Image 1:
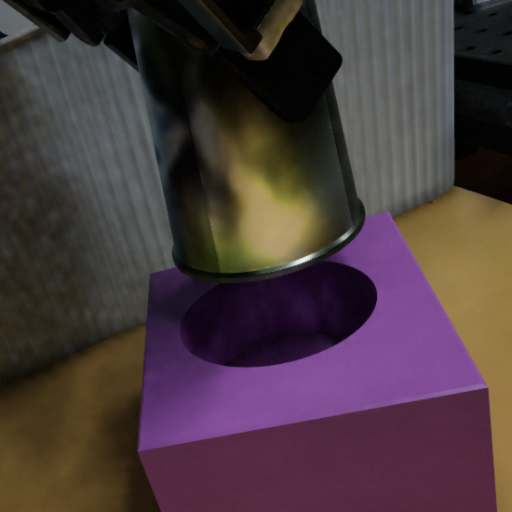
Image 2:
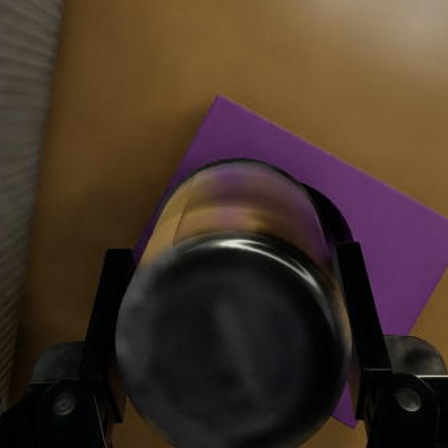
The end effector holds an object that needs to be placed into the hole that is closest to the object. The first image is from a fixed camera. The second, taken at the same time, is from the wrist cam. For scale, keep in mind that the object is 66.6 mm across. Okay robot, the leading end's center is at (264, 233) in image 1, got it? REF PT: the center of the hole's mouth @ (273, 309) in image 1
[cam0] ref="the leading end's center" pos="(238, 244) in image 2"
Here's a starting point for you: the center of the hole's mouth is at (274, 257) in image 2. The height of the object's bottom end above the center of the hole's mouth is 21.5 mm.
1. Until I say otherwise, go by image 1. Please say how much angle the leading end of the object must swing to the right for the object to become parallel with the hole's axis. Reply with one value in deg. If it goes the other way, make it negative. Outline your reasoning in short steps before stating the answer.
Leading end at (264, 233)
50 mm back along its center line: (236, 96)
If it were straight, that would be at (232, 96)
The difference has a component of 3.0 px to the right
At about 3.27 px/mm, that's 3.0 / 3.27 = 0.9 mm
Its tail end leans asin(0.9 / 50) = 1° that way, so its leading end points to the left
Final answer: 1
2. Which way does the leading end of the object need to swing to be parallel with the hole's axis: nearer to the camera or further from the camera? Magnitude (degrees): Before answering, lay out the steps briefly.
If it were straight, the object would be seen about 65° from end-on
It's seen about 64° from end-on
Its tail end leans 65 - 64 = 1° nearer to the camera, so its leading end points further from the camera
Final answer: nearer, 1 degree
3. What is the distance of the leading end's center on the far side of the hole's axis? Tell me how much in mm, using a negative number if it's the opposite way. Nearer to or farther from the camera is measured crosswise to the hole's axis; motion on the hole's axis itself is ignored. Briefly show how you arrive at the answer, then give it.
Image 1: leading end at (264, 233), hole at (273, 309)
Image 2: leading end at (238, 244), hole at (274, 257)
Let g be the gap along the axis, d the offset away from image 1's camera, and s the offset to the right in image 1
s ≈ 3.0 mm
In image 1 it looks 27.5 mm out along the axis: 0.86 g + 0.51 d = 27.5
In image 2 it looks -13.0 mm across the axis (right is positive): -0.83 d + 0.55 s = -13.0
Solving: g = 21.5 mm, d = 17.7 mm
Final answer: 17.7
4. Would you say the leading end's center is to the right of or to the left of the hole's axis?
right
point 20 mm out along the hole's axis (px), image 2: (276, 272)
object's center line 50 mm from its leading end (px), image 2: (236, 287)
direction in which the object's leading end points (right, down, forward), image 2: [0.06, 0.00, 1.00]
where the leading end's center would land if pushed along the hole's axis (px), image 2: (240, 231)
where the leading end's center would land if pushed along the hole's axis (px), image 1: (276, 284)
